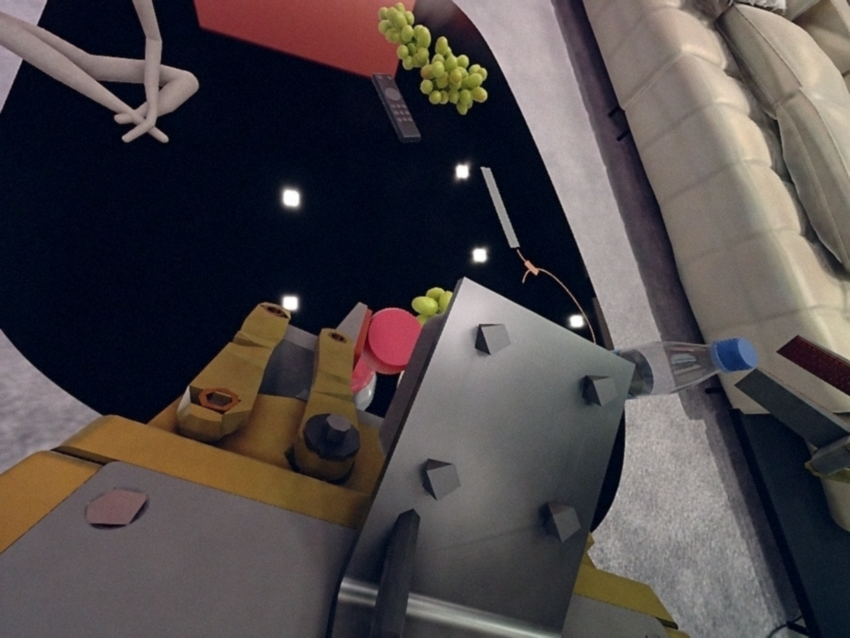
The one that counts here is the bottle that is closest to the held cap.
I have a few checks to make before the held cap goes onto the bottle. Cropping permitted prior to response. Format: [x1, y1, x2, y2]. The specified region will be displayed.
[280, 300, 440, 460]
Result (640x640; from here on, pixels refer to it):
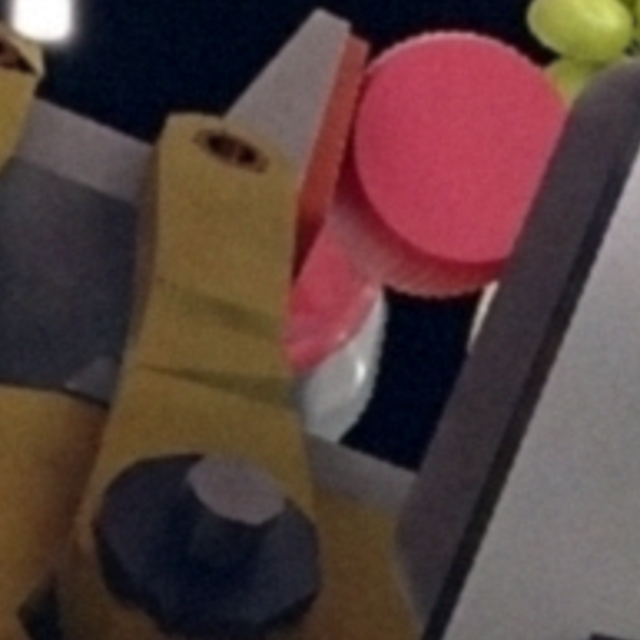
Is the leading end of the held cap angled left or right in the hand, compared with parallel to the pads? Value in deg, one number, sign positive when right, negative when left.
0
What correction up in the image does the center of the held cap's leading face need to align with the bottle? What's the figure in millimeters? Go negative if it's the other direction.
-6.9
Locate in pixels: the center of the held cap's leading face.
[434, 178]
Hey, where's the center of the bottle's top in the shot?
[288, 235]
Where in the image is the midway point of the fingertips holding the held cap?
[437, 163]
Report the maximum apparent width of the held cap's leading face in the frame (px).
238
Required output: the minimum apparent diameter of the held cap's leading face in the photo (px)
225
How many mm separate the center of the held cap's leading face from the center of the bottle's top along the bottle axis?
Hard to tell when looking along the axis: roughly 6 to 24 mm. A side view would settle it.
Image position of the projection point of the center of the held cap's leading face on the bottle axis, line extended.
[300, 220]
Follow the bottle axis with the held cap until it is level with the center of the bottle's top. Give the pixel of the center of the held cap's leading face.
[417, 194]
